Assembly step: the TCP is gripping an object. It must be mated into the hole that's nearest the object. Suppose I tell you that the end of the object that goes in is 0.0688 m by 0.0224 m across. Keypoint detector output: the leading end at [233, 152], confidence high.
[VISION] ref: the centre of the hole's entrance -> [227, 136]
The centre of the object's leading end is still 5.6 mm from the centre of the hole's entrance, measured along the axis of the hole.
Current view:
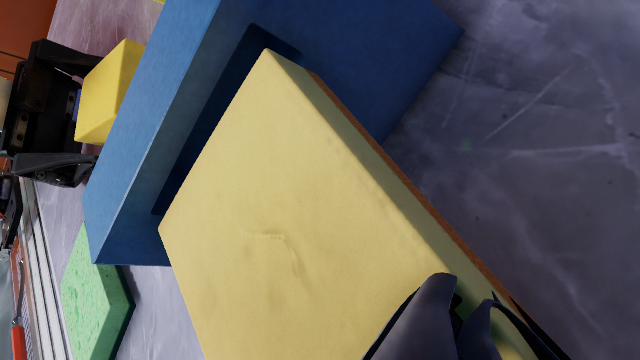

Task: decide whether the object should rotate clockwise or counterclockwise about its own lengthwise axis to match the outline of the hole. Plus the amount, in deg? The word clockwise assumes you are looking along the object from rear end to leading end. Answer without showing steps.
0°
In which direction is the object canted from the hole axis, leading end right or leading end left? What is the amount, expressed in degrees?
0°
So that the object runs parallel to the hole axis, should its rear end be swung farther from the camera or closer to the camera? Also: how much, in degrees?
5° closer
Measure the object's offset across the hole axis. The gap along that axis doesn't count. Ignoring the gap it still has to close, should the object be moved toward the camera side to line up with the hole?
Yes
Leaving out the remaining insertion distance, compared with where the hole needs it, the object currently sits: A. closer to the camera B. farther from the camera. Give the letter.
B
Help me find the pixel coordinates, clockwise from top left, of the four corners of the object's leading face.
[260, 44], [320, 70], [214, 230], [154, 227]
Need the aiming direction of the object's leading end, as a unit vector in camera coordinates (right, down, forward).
[-0.48, -0.67, 0.57]
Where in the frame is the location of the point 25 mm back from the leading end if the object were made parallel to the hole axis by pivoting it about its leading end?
[264, 206]
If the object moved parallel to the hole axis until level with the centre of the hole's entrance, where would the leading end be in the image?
[228, 141]
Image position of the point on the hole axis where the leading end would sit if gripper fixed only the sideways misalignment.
[233, 146]
